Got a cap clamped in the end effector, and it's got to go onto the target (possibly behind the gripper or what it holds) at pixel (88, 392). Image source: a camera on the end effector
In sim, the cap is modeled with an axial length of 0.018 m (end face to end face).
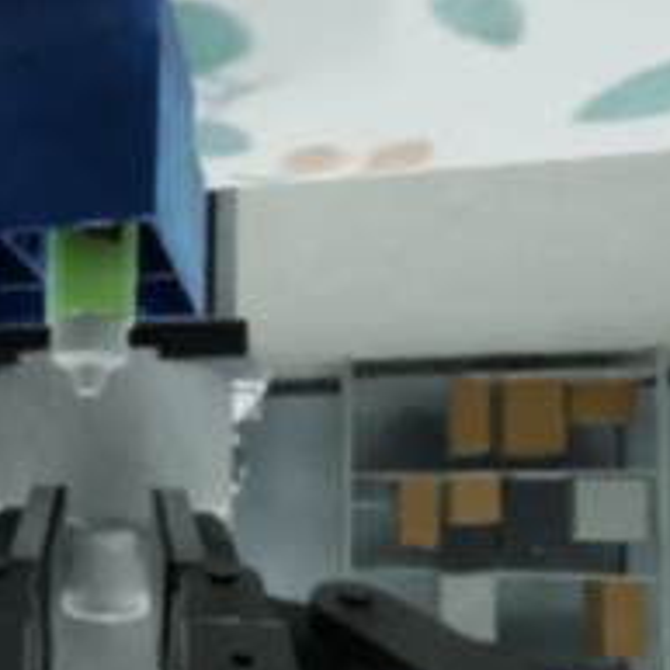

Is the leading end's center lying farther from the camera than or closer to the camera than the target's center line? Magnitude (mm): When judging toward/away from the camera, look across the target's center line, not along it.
Unclear from this view: probably between 5.0 mm farther and 20.0 mm farther. A closer look or another angle would help.
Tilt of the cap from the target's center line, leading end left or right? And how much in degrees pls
0°
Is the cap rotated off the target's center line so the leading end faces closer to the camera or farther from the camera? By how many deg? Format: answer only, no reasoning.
9° closer
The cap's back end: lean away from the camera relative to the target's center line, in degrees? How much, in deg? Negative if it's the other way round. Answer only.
9
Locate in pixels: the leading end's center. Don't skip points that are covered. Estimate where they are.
(107, 522)
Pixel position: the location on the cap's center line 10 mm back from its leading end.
(106, 570)
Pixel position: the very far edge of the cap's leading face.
(107, 516)
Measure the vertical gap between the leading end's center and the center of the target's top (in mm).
25.5
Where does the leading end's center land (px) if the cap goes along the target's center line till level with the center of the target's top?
(110, 399)
